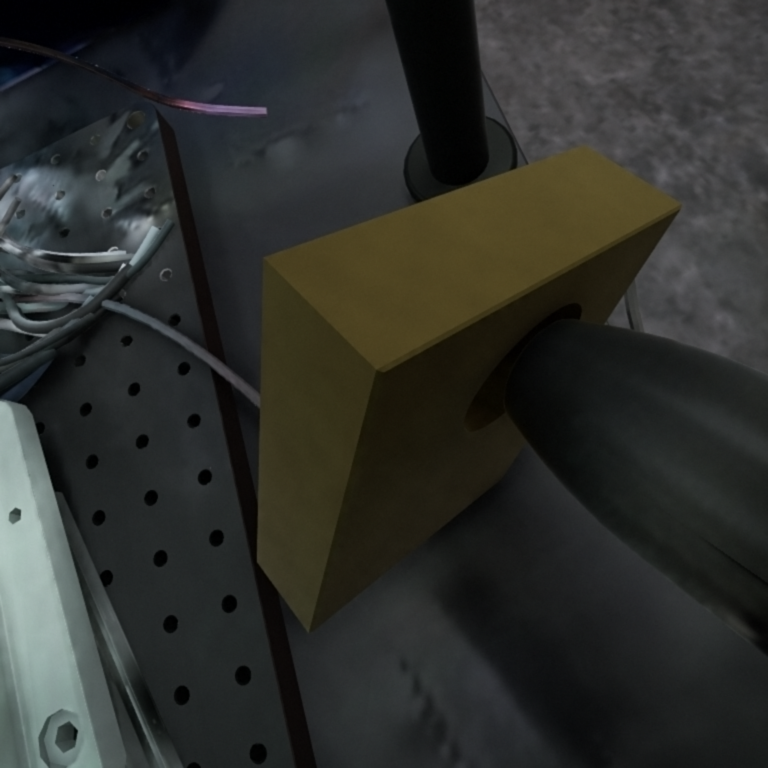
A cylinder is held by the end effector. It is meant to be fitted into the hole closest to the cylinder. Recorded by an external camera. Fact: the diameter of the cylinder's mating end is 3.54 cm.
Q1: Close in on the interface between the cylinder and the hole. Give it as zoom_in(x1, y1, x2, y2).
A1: zoom_in(358, 210, 768, 620)
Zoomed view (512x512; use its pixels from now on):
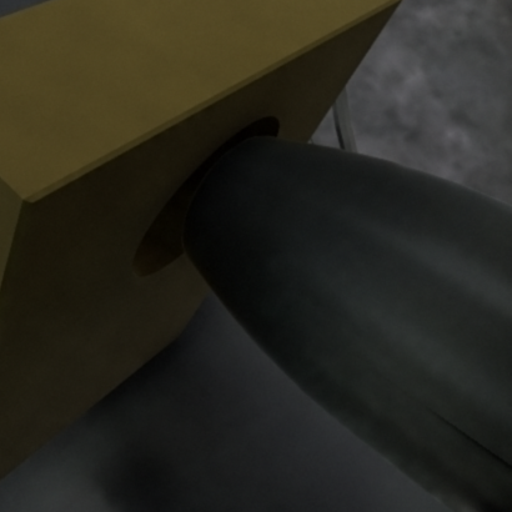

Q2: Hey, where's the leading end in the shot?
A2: (225, 197)

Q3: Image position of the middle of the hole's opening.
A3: (206, 200)

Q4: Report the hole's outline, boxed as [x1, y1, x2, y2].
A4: [132, 116, 279, 276]

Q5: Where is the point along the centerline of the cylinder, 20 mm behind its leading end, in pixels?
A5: (324, 257)

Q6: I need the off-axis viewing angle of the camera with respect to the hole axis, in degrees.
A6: 76

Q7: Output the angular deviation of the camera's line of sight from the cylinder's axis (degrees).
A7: 64

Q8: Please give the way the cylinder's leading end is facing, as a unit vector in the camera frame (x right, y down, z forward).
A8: [-0.62, -0.50, 0.61]

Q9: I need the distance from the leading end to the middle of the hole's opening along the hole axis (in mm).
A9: 3.1

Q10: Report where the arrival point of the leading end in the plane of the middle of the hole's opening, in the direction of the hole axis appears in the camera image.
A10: (212, 186)

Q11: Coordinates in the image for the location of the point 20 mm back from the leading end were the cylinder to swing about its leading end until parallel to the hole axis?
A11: (317, 274)

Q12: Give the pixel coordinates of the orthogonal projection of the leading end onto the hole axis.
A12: (218, 211)

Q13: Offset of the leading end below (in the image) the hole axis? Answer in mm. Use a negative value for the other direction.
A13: -2.8

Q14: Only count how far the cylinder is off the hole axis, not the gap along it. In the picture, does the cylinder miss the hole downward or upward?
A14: It misses upward in the picture.

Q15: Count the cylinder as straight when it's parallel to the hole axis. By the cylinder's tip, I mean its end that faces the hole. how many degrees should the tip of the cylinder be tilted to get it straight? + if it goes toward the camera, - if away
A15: +13°

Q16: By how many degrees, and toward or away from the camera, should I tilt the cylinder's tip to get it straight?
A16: 13 degrees, toward the camera.

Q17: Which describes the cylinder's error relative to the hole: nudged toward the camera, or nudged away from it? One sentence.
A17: It's nudged toward the camera.

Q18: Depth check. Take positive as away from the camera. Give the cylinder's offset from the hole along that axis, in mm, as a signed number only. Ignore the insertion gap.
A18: -3.7

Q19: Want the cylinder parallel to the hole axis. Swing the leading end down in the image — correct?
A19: No
